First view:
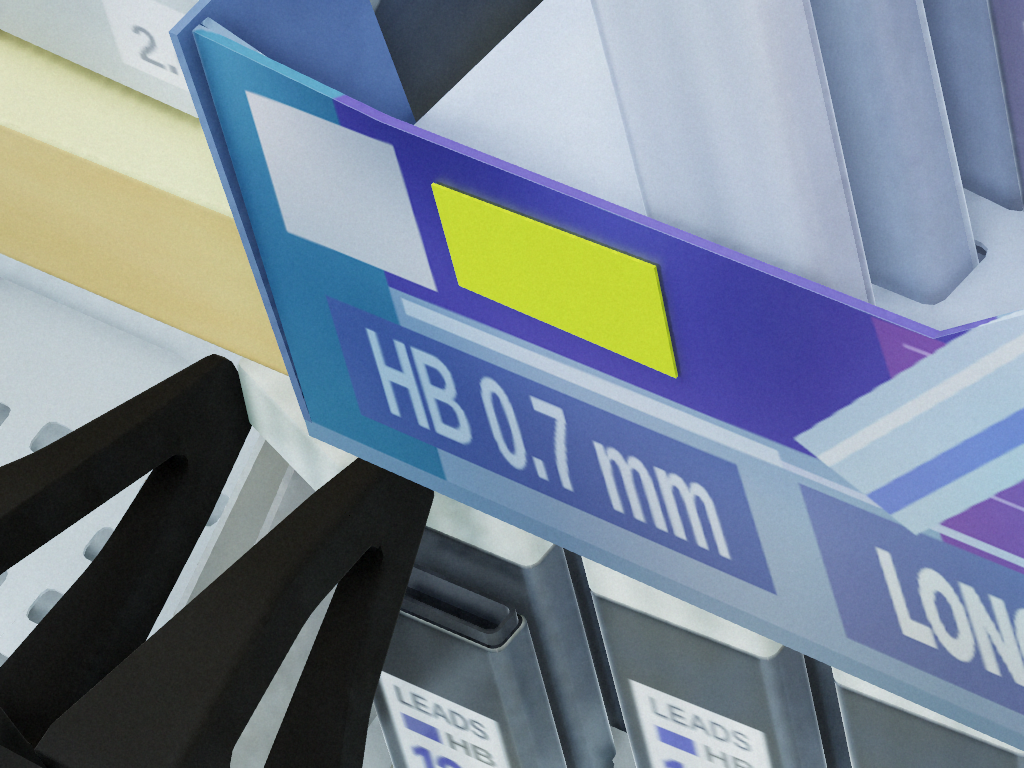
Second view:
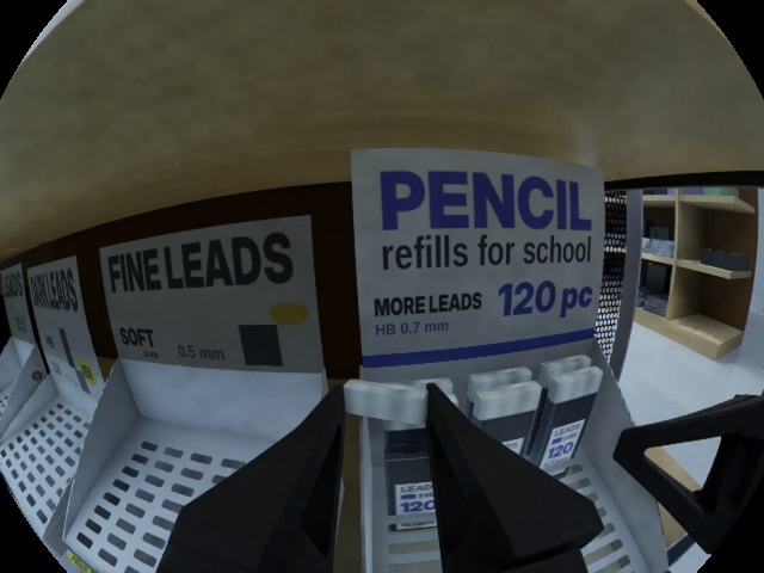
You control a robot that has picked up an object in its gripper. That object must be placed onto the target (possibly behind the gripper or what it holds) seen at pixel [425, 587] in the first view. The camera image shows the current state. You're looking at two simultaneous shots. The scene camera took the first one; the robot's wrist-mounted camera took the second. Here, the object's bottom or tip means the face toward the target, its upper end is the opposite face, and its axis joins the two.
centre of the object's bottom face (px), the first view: [322, 463]
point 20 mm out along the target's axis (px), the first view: [398, 493]
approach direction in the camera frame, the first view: [0.18, 0.71, 0.68]
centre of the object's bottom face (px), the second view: [385, 414]
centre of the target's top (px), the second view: [421, 447]
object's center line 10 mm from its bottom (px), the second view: [384, 392]
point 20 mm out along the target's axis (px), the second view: [422, 411]
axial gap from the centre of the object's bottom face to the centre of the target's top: 19.4 mm
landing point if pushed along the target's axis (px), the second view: [386, 449]
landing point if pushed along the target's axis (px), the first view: [350, 553]

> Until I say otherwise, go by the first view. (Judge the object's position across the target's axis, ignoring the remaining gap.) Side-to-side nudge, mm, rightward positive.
9.2 mm

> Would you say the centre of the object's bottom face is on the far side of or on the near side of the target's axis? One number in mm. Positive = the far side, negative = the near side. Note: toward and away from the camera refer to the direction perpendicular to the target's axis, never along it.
+11.3

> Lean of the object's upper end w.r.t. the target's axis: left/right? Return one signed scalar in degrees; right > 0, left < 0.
+4

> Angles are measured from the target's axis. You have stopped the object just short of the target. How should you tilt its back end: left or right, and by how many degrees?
Left, 4°

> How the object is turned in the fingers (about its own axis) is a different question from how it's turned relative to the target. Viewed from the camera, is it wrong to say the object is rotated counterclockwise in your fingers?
Yes

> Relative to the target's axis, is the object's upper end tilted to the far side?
yes

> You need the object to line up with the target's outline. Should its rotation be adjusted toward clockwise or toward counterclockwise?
It should be adjusted toward counterclockwise.

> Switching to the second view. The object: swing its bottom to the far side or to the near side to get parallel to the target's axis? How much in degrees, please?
far side, 4°

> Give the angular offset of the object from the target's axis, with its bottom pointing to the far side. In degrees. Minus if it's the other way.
-4
